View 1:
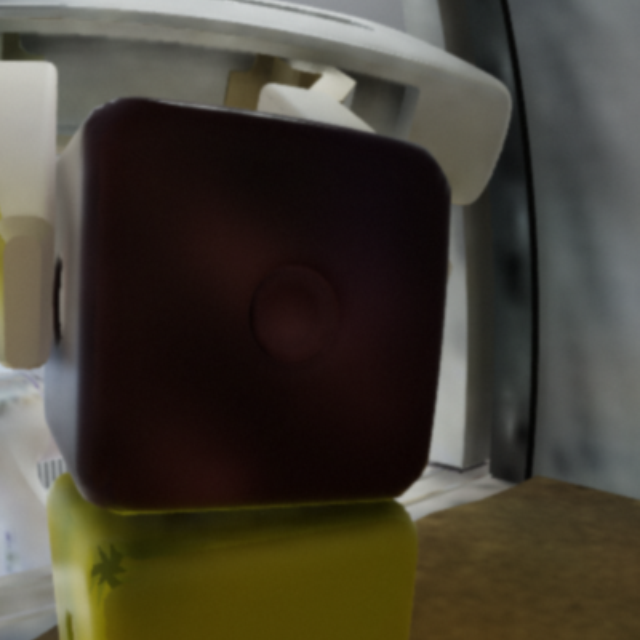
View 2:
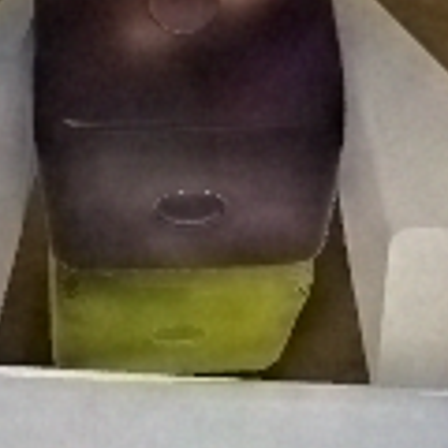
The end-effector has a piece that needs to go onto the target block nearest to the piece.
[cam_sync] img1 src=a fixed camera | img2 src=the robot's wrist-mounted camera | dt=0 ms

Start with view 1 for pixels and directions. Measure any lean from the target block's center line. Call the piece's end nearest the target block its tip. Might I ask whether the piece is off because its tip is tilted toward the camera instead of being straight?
No
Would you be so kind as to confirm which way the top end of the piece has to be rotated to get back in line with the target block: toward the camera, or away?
Away
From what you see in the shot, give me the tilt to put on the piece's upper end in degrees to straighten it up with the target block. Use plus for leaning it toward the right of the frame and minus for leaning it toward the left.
-5°
